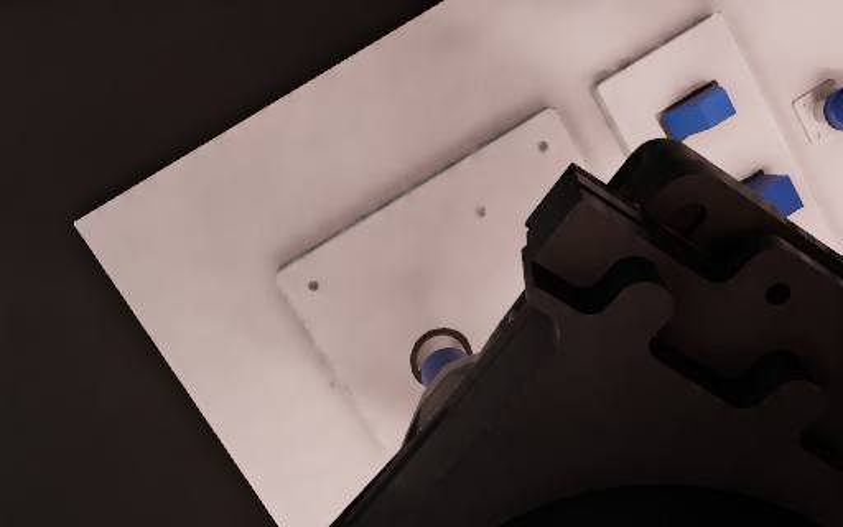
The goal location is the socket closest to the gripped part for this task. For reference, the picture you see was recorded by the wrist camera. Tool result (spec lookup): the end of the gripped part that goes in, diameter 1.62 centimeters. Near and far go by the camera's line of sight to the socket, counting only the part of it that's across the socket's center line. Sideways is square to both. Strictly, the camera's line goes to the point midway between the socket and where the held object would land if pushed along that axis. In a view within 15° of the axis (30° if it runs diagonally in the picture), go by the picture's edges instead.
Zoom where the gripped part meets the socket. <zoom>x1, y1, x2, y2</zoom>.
<zoom>340, 260, 510, 430</zoom>
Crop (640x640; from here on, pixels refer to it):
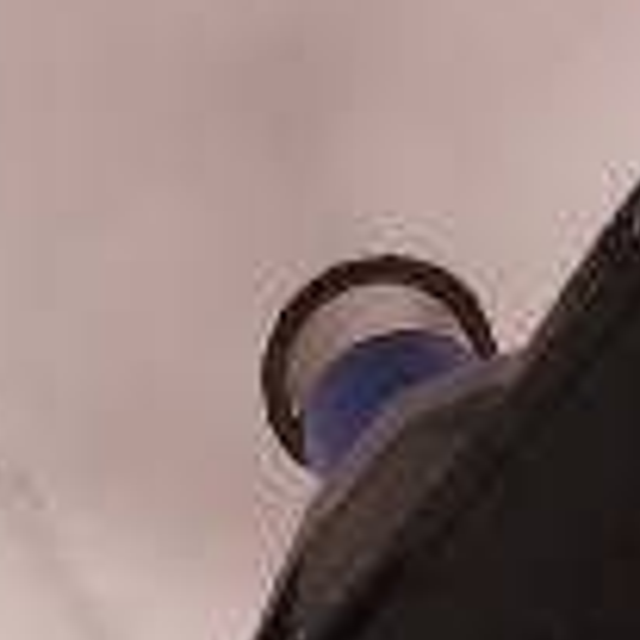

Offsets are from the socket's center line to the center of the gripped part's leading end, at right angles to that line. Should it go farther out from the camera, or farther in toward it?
Farther out from the camera, 4.5 mm.

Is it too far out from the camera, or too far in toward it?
Too far in toward the camera, 4.5 mm.

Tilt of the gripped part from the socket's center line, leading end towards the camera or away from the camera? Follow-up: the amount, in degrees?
Unclear from this view: probably between 22° towards and 9° away. I'd look again from closer, or from another side.
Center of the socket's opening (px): (381, 375)
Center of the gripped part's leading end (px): (403, 424)
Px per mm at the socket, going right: 11.0
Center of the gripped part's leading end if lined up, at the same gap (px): (430, 472)
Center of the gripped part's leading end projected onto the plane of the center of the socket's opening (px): (357, 334)
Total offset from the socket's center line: 4.5 mm
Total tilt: 4°
